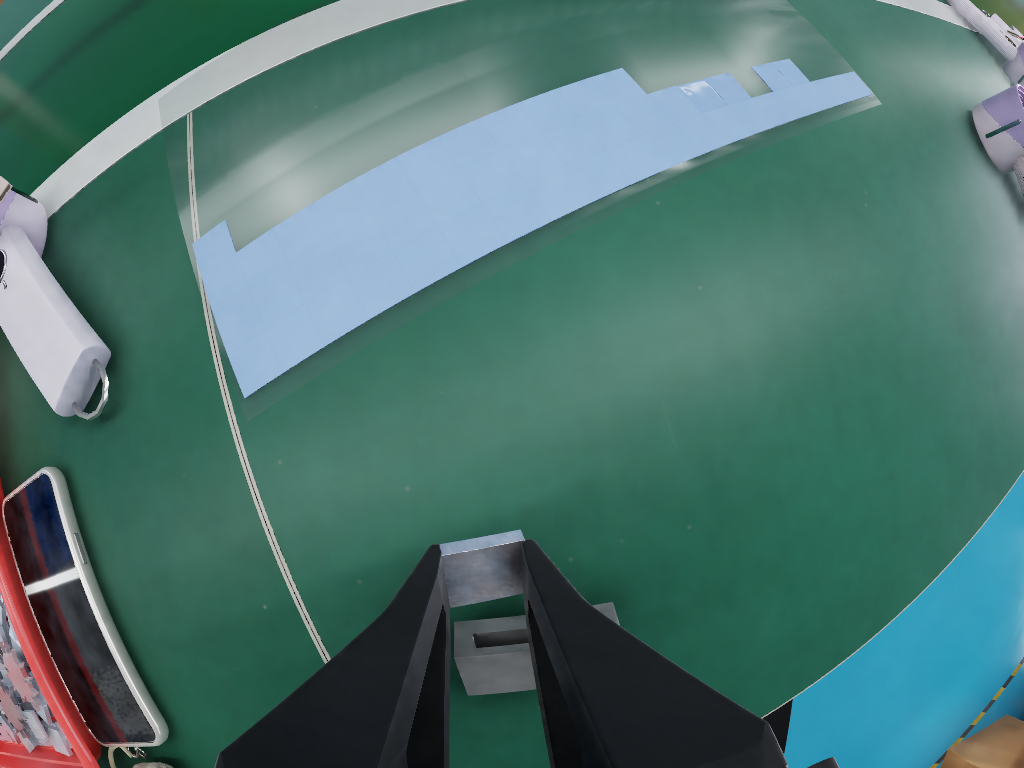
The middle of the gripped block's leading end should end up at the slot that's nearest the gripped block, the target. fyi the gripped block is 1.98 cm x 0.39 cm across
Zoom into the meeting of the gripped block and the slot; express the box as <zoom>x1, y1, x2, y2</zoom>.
<zoom>390, 490, 590, 690</zoom>
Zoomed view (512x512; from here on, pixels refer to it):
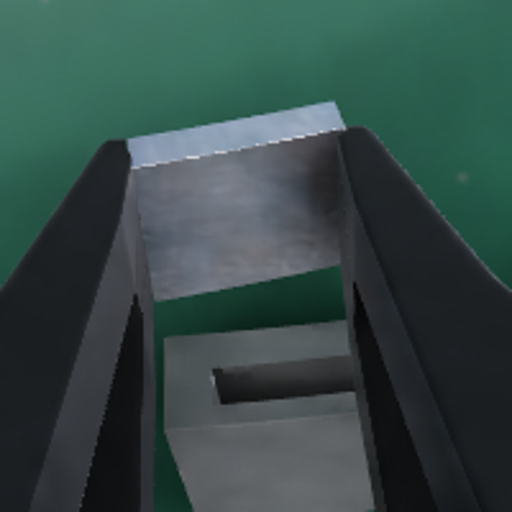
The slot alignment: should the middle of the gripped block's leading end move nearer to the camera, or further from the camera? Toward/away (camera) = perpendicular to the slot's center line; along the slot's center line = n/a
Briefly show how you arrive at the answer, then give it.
Leading end at (247, 269), slot at (298, 378)
Gap along the axis ≈ 31.6 mm
Pushed straight in, it lands at (278, 420)
Its miss has a component of 37.4 px nearer to the camera
Scale that way ≈ 6.68 px/mm
Offset = 37.4 / 6.68 = 5.6 mm
Answer: Further
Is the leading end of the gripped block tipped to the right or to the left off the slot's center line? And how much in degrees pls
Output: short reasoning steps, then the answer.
Leading end at (247, 269)
10 mm back along its center line: (241, 205)
If it were straight, that would be at (235, 208)
The difference has a component of 6.6 px to the right
At about 10.44 px/mm, that's 6.6 / 10.44 = 0.6 mm
Its rear end leans asin(0.6 / 10) = 3° that way, so its leading end points to the left
Answer: 3 degrees left
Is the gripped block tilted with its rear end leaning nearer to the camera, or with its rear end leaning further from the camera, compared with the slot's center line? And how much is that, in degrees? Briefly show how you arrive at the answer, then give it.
Leading end at (247, 269)
10 mm back along its center line: (241, 205)
If it were straight, that would be at (235, 208)
The difference has a component of 1.9 px further from the camera
At about 7.71 px/mm, that's 1.9 / 7.71 = 0.2 mm
Its rear end leans asin(0.2 / 10) = 1° that way, so its leading end points nearer to the camera
Answer: 1 degree further
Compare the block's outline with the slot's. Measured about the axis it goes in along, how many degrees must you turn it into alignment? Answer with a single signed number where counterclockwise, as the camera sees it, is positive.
-11 degrees
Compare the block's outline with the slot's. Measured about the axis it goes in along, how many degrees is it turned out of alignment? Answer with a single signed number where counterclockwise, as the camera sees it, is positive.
+11 degrees
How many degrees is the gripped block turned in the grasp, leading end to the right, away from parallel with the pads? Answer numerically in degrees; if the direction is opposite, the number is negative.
0
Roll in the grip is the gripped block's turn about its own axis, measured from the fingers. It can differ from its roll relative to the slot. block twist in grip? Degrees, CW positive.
-10°
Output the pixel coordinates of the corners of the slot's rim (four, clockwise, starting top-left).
(211, 368), (382, 350), (388, 387), (212, 405)
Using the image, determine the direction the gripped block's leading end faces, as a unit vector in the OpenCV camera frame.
[0.02, 0.91, 0.42]
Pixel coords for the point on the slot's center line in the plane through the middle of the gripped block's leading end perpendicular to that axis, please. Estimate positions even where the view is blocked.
(272, 224)
